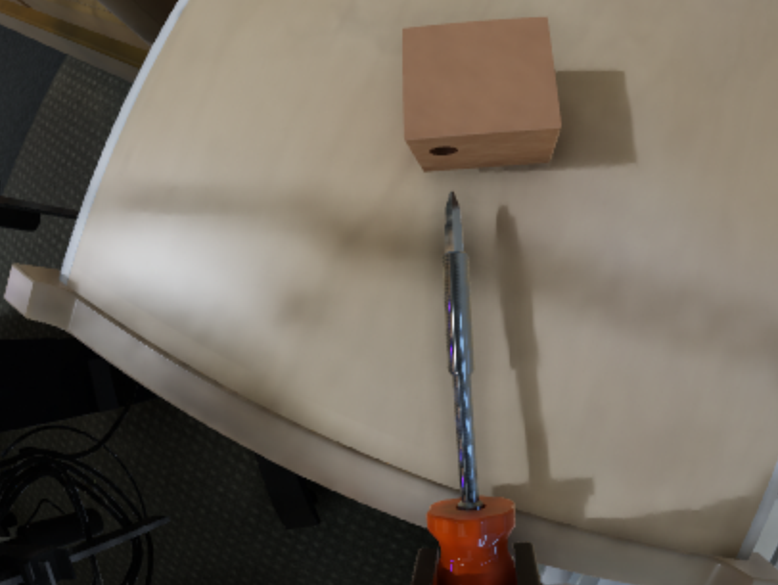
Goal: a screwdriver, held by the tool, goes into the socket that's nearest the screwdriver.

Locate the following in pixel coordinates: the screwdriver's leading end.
x=452, y=191
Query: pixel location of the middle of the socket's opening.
x=443, y=151
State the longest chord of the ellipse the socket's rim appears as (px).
29
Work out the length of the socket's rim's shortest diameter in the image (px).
9
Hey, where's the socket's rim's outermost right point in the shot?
x=458, y=150
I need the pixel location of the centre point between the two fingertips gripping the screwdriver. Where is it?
x=476, y=568
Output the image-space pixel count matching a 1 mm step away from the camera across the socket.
0.9
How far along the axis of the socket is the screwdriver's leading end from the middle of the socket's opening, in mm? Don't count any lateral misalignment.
13.4 mm
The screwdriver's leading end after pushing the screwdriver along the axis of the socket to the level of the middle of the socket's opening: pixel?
x=449, y=154
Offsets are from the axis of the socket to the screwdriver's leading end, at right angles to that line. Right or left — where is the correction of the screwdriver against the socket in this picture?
Left
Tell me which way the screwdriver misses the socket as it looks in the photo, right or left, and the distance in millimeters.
Right, 2.1 millimeters
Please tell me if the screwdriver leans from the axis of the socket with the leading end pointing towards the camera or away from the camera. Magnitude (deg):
5° away
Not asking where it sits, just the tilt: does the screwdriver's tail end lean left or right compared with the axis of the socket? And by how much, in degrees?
1° left
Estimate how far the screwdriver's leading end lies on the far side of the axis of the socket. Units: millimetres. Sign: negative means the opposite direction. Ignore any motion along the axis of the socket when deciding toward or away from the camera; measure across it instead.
4.4
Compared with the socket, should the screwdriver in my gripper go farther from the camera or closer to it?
It should go closer to the camera.
